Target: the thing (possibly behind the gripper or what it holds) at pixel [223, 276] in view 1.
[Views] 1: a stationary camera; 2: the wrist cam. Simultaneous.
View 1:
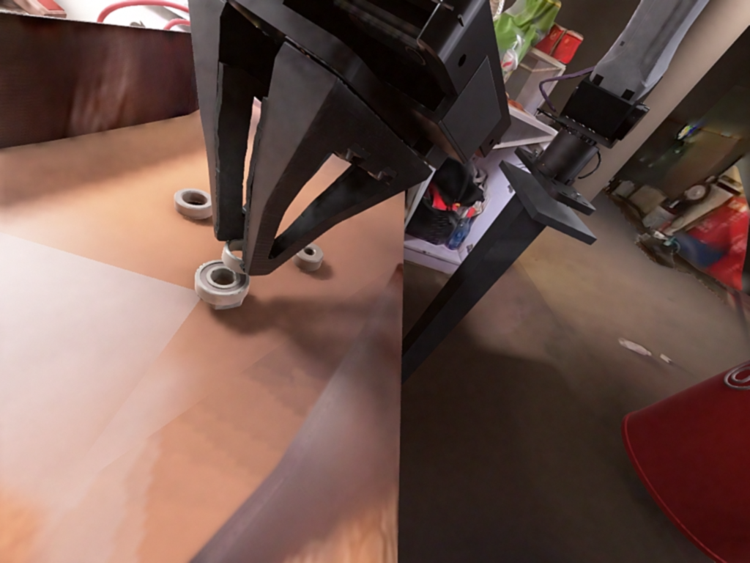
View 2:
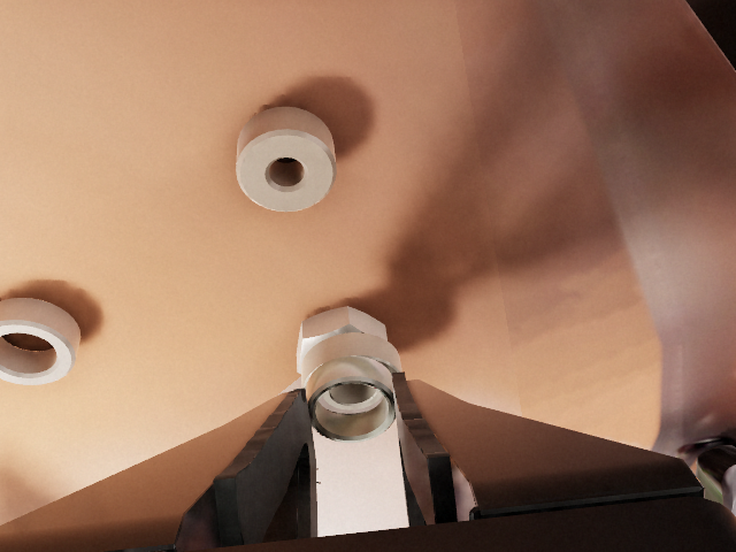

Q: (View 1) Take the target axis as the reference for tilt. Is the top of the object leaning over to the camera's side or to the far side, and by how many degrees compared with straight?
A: To the far side, 5 degrees.
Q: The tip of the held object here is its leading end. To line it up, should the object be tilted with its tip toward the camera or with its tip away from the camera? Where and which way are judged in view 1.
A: Tilt it 5° with its tip away from the camera.
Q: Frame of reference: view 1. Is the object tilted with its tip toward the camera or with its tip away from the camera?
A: It's tilted 5° with its tip toward the camera.
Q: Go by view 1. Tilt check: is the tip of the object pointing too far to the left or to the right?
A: left
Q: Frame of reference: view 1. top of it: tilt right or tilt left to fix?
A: left
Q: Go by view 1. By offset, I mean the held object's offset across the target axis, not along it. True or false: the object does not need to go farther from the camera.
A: True
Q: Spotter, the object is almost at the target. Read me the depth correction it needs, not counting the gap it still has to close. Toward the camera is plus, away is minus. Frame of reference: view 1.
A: +4.5 mm
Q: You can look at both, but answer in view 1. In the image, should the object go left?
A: Yes
